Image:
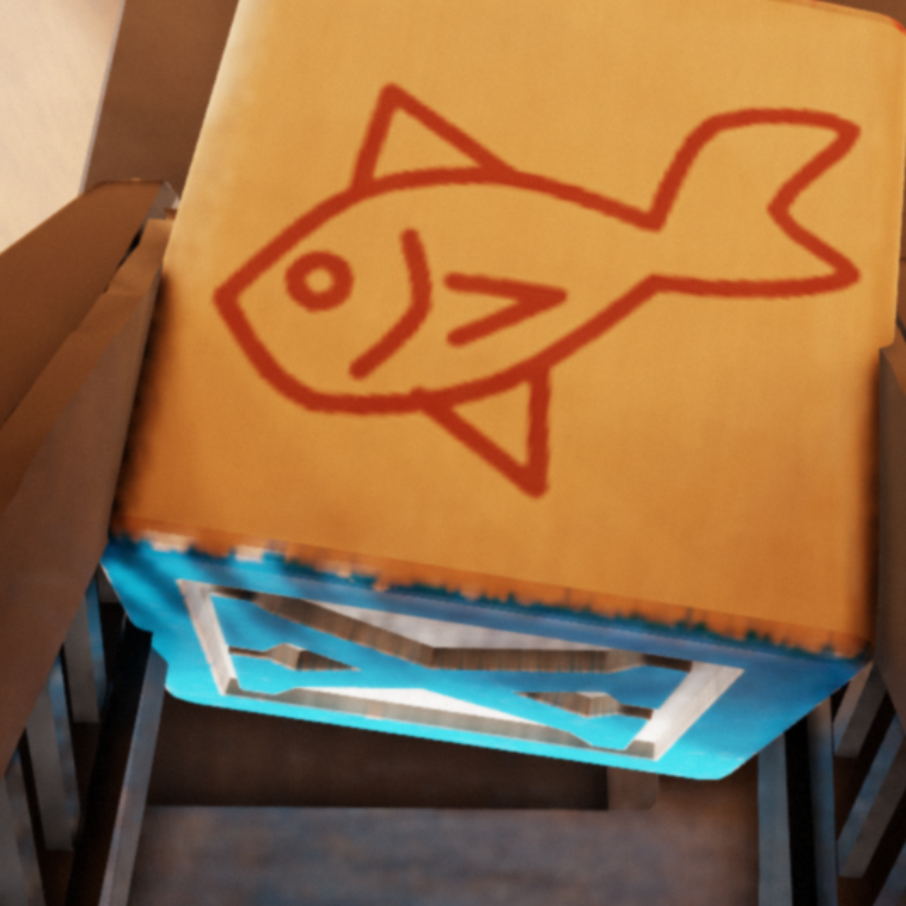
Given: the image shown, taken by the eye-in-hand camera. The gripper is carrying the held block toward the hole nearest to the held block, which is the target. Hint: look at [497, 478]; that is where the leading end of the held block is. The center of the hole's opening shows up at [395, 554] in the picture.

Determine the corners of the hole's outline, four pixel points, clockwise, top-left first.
[163, 330], [636, 359], [660, 810], [84, 804]
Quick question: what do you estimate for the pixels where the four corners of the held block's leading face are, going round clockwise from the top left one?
[293, 202], [773, 291], [724, 786], [165, 702]
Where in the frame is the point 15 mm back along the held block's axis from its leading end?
[520, 378]
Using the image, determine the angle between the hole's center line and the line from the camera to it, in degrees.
28
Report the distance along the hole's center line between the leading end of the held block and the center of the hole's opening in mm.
9.8 mm
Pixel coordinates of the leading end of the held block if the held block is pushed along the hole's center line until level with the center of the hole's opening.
[481, 560]
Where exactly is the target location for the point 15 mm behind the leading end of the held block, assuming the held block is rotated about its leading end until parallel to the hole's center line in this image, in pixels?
[527, 322]
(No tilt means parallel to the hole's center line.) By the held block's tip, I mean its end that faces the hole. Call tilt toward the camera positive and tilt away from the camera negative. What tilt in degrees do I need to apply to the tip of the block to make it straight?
+12°
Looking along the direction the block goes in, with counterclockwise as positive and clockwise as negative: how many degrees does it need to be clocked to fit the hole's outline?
8°
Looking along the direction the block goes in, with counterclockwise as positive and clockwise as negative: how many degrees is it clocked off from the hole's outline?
-8°
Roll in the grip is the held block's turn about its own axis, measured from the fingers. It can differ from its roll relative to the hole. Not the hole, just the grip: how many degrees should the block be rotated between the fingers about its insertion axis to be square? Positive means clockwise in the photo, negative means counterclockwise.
-6°
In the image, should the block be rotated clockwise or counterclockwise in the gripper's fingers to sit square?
counterclockwise
